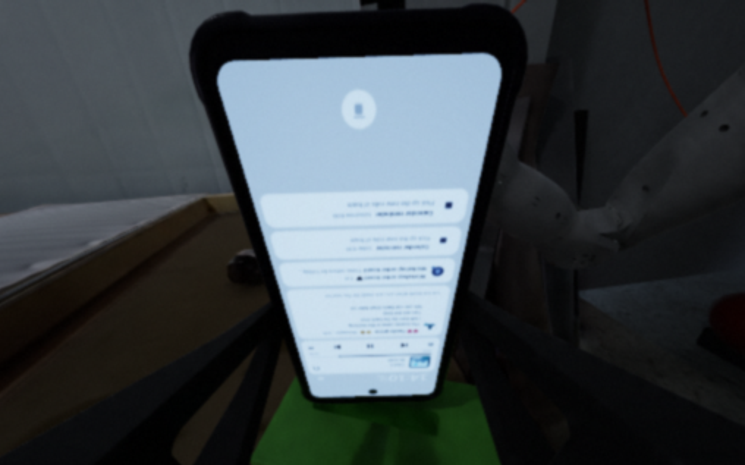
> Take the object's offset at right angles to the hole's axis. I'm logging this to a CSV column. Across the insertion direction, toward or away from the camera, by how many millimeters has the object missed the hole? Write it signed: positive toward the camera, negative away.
1.7
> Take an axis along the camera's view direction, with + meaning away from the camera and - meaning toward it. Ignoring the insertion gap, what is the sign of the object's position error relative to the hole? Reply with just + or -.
-
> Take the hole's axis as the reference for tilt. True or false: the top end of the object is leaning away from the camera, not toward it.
False
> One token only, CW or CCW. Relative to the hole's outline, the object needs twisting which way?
CW
